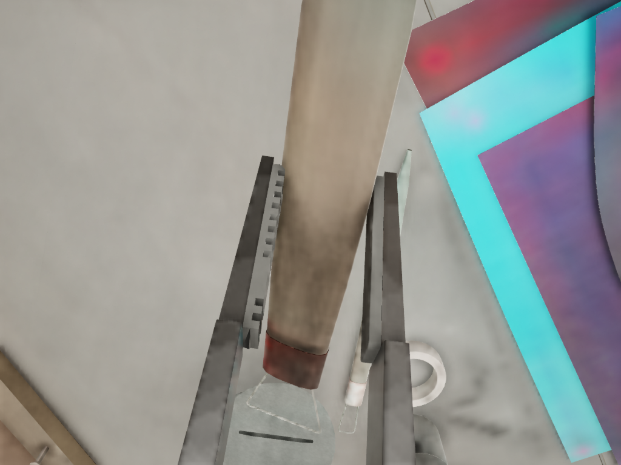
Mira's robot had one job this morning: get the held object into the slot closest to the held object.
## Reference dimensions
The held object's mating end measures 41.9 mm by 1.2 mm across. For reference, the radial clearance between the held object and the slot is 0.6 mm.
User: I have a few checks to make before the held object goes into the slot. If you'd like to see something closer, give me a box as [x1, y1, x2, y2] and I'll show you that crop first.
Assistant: [90, 165, 390, 465]
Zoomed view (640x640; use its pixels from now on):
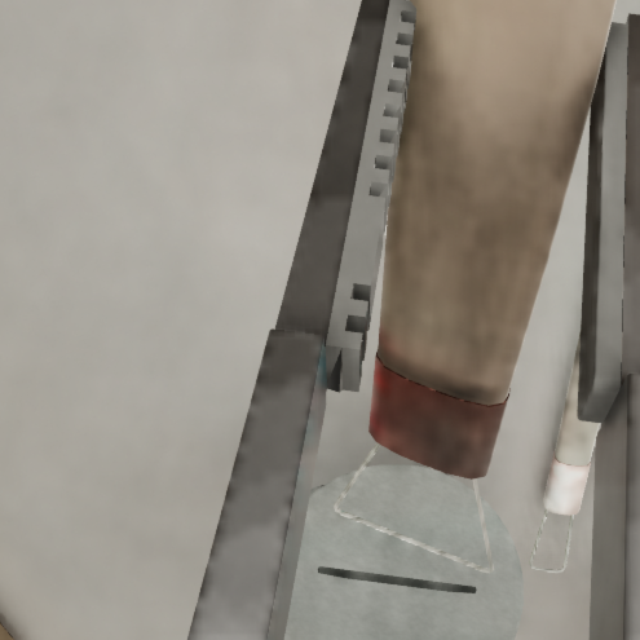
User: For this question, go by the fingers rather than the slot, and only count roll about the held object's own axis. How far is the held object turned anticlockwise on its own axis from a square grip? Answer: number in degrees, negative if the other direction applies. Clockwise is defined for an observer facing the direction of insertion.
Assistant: -15
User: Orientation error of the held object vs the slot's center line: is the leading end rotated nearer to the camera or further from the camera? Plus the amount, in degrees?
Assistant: further, 1°
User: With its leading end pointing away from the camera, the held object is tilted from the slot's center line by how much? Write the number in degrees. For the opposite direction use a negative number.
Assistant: 1
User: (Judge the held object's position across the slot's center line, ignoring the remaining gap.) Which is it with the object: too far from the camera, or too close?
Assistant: Too close to the camera, 4 mm.
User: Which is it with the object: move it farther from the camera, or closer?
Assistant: Move it farther from the camera, 4 mm.
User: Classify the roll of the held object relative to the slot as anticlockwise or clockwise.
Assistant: clockwise
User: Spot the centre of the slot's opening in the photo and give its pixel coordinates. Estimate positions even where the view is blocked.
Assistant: x=397, y=580
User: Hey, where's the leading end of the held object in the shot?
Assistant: x=411, y=542
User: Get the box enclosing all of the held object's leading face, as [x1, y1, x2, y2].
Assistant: [334, 509, 490, 575]
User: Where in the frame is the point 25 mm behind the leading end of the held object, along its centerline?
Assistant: x=420, y=495
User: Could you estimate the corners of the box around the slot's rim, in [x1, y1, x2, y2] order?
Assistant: [317, 567, 476, 592]
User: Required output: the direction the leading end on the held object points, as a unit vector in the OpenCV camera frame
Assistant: [-0.12, 0.68, 0.72]
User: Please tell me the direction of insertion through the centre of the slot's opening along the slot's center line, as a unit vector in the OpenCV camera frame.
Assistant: [-0.12, 0.69, 0.72]
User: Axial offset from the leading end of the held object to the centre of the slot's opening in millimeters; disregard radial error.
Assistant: 34 mm
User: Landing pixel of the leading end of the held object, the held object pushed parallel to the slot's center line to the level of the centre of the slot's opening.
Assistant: x=401, y=597
